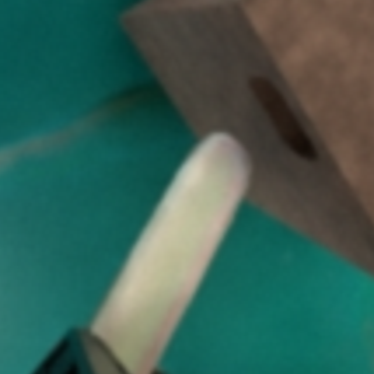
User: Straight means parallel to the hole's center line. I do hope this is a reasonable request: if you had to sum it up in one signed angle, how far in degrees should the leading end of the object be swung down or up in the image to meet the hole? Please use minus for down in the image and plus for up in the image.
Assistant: -22.3°
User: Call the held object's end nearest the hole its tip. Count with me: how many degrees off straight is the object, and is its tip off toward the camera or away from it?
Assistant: 4.8 degrees, away from the camera.
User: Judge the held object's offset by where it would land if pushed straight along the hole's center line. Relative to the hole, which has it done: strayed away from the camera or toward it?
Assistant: away
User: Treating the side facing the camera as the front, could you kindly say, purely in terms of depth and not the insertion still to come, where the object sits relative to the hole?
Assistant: Behind it
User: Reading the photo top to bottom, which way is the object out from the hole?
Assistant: Toward the top
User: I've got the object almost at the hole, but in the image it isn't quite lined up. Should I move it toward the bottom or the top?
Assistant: bottom
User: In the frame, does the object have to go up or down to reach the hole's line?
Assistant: It has to go down in the frame.
